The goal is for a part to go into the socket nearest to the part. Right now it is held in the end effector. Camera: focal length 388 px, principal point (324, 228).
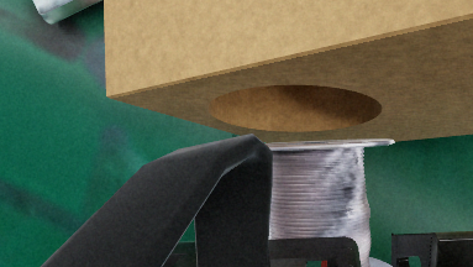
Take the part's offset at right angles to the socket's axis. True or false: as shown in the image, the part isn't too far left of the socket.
True
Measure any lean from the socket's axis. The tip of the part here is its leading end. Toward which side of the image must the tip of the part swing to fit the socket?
Right
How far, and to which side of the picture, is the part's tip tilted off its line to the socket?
2° to the left
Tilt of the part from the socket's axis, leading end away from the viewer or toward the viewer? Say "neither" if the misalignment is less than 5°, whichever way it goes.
toward
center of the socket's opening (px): (295, 113)
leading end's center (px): (309, 141)
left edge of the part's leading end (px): (224, 144)
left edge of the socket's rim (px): (208, 112)
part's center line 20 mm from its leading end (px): (311, 191)
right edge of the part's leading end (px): (393, 139)
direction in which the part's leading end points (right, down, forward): [-0.03, -0.97, -0.24]
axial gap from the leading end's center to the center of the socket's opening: 11.1 mm
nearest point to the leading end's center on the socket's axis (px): (296, 141)
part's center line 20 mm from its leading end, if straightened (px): (310, 192)
